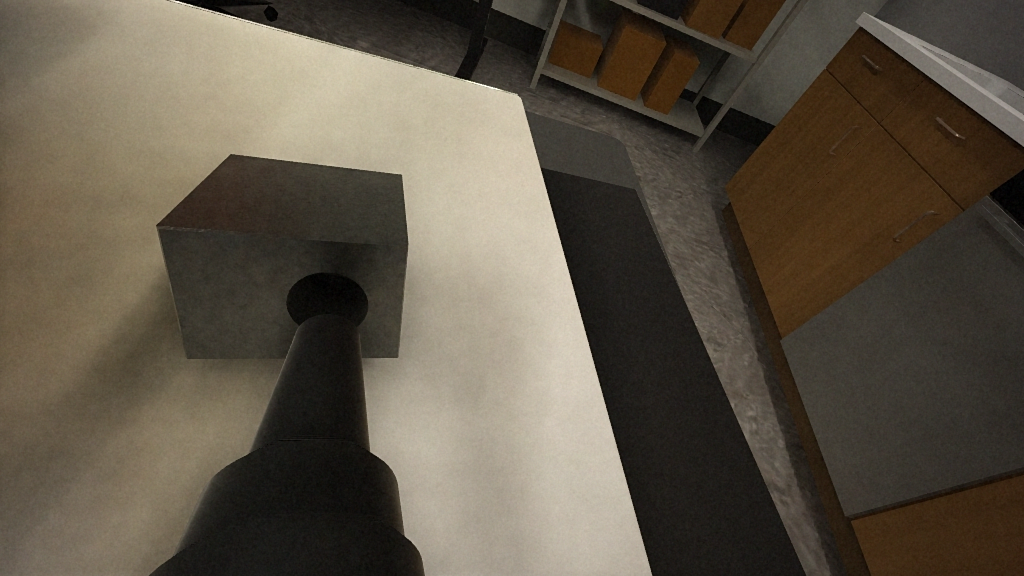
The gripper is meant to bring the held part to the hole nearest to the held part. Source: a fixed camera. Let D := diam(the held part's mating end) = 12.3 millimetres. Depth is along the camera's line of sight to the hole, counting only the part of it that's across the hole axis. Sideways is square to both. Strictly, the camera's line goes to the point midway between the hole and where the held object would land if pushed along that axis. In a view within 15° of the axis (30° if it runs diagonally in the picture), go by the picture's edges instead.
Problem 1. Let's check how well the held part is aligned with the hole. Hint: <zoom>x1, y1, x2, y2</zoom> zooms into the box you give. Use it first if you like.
<zoom>200, 236, 540, 576</zoom>
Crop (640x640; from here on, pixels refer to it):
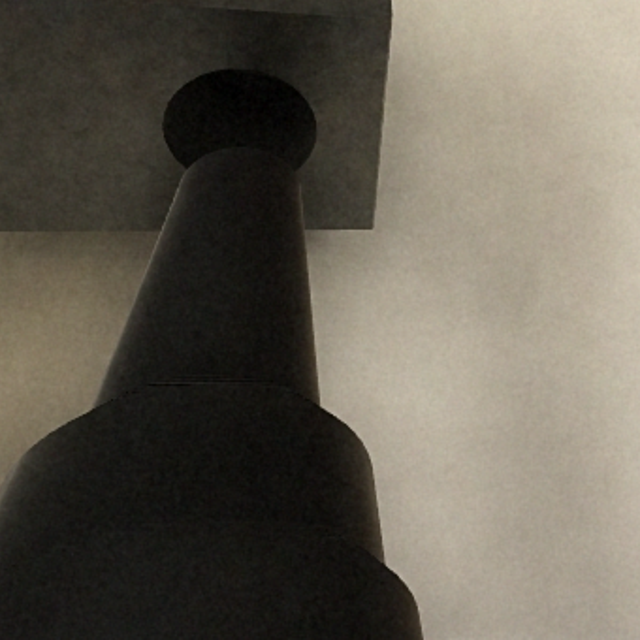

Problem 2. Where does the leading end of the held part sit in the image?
(241, 192)

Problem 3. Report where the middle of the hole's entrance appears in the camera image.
(241, 130)

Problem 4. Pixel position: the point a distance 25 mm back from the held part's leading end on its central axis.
(207, 435)

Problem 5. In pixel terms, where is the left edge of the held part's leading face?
(177, 186)

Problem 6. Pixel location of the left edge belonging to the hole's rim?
(162, 119)

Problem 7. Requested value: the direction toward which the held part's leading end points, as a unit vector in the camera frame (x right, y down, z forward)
[-0.26, -0.53, 0.81]

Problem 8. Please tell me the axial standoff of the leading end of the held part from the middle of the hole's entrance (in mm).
7.3 mm

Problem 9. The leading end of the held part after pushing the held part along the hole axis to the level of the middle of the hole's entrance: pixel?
(249, 145)

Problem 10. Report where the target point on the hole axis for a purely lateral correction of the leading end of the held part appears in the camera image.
(232, 177)

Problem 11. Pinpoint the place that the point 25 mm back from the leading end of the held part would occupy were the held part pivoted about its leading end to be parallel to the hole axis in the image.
(198, 437)

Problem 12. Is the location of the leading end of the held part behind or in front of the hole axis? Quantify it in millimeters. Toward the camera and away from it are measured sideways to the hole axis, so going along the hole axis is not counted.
behind, 1.5 mm

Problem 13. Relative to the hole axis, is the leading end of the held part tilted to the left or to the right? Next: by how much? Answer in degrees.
left, 1°

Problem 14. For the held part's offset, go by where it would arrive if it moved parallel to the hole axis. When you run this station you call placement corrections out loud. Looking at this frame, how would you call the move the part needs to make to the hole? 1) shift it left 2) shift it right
1
